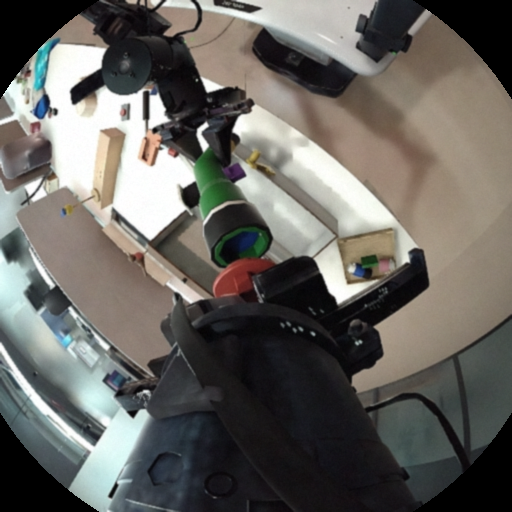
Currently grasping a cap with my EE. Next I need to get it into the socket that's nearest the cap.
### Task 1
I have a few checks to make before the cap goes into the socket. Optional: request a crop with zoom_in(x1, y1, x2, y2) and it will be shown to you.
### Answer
zoom_in(170, 190, 290, 310)
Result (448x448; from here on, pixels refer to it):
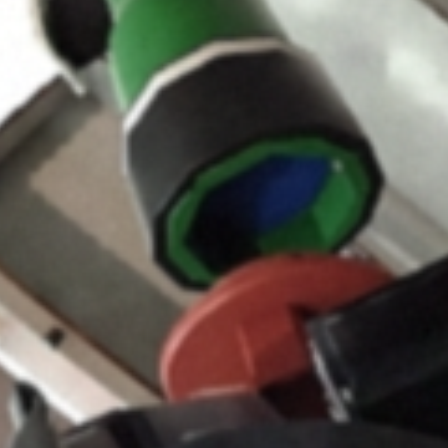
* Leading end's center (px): [278, 313]
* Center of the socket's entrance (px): [271, 219]
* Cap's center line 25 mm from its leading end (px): [310, 401]
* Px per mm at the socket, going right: 4.1
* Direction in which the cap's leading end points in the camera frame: [-0.30, -0.68, 0.67]
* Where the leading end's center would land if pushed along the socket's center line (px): [244, 232]

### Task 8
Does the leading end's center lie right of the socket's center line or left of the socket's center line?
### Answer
Left

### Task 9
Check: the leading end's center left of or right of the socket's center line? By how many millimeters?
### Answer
Left, 7.3 mm

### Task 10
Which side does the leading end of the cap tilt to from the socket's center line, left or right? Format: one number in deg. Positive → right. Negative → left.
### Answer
3

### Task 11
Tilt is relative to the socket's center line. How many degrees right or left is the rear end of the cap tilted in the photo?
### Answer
3° left.

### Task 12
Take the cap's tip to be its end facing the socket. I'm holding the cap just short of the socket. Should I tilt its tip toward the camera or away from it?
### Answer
Toward the camera.
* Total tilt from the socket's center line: 8°
